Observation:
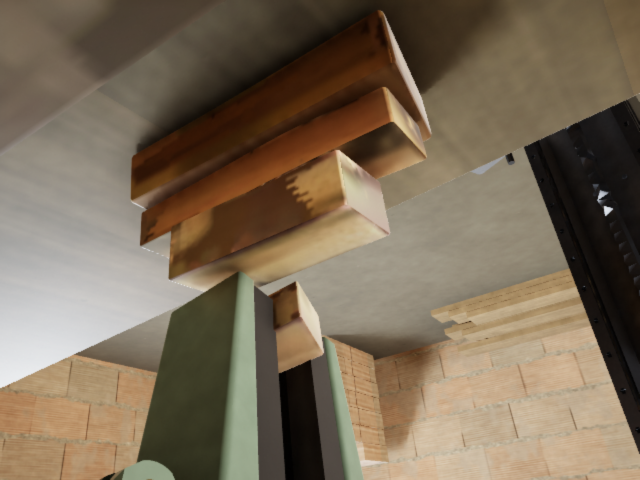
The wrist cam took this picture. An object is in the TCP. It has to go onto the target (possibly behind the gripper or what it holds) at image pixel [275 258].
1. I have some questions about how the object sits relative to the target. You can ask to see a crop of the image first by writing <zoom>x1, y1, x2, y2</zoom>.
<zoom>110, 80, 480, 450</zoom>
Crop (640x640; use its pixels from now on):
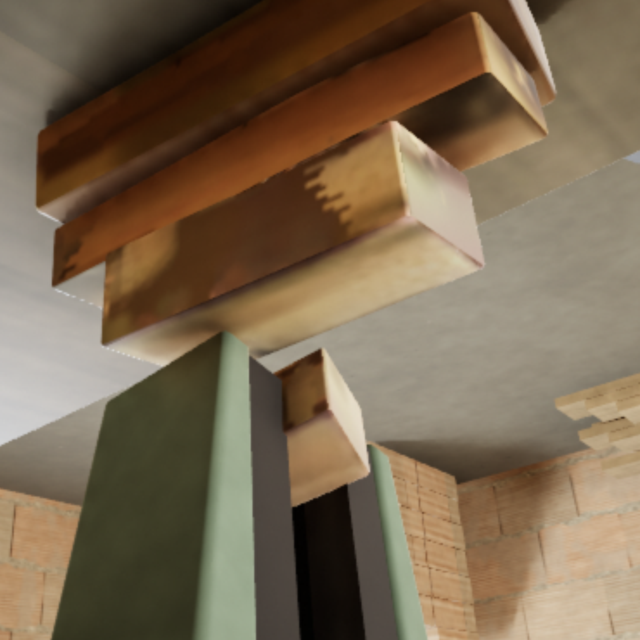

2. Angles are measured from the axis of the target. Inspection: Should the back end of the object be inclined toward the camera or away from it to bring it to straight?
The back end should be inclined 19° away from the camera.

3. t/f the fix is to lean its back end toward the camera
false

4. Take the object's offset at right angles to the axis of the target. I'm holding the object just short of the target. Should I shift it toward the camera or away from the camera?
I should shift it toward the camera.

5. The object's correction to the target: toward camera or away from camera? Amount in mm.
Toward camera, 21.4 mm.

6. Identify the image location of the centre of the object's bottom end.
[285, 403]

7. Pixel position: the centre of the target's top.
[286, 309]

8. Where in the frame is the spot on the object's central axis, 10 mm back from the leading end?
[289, 459]

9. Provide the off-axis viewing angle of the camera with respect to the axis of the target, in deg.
62 degrees

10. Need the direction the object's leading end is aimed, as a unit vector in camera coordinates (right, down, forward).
[-0.12, -0.66, 0.74]

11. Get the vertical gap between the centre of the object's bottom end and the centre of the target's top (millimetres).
3.9 mm

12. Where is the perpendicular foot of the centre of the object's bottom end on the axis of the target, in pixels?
[288, 337]

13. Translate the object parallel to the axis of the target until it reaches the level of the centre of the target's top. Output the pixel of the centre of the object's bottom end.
[283, 377]

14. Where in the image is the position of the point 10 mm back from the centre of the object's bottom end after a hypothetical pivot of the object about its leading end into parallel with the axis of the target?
[288, 470]
